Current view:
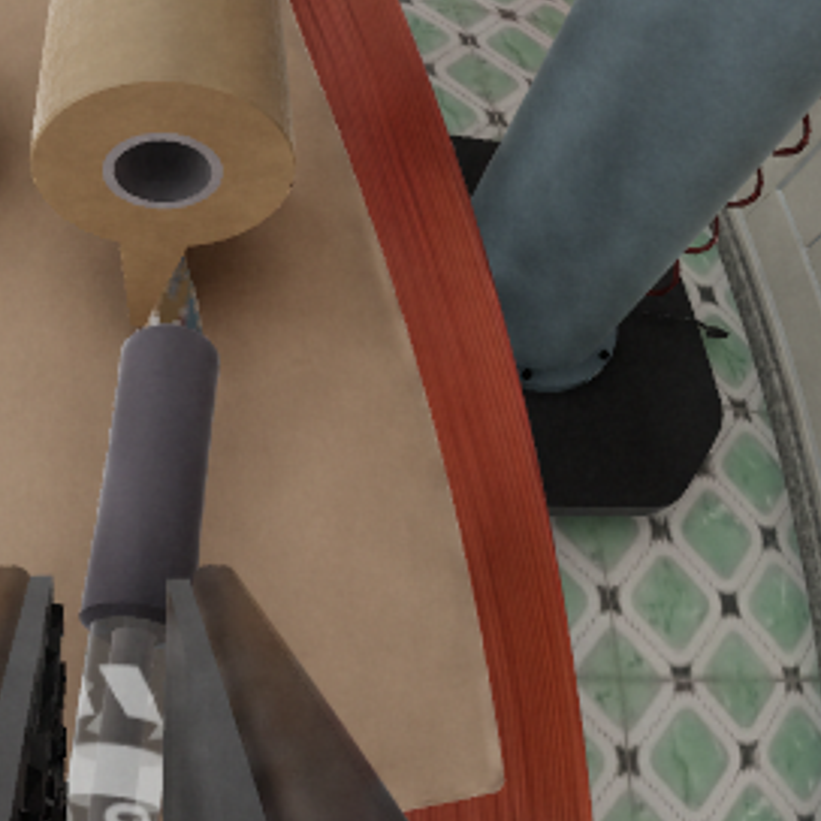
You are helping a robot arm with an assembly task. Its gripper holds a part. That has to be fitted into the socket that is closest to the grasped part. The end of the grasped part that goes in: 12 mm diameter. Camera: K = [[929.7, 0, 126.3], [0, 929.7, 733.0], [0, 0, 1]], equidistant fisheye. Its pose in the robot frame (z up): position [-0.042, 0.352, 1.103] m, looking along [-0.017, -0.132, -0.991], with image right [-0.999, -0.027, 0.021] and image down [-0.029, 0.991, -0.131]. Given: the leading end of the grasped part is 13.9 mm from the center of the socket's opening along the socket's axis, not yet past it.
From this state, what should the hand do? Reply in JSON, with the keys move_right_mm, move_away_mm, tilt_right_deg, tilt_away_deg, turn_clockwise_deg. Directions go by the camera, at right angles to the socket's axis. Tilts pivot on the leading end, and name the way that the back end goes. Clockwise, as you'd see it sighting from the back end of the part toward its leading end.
{"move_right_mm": -2.9, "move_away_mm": -1.8, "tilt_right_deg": 5, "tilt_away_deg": 7, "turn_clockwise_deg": 0}
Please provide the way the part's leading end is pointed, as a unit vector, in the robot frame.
[-0.10, -0.99, -0.11]
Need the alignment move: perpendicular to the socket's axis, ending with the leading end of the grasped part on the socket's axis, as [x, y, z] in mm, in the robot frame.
[3.0, 0.0, 1.6]
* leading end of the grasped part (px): [183, 257]
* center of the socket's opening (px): [162, 172]
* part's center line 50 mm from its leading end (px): [138, 604]
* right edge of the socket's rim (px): [211, 173]
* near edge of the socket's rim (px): [162, 140]
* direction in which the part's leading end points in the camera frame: [0.12, -0.96, 0.24]
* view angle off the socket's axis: 48°
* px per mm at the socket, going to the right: 7.4
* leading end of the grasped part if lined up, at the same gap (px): [161, 249]
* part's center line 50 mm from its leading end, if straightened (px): [178, 624]
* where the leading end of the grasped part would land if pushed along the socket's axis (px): [184, 181]
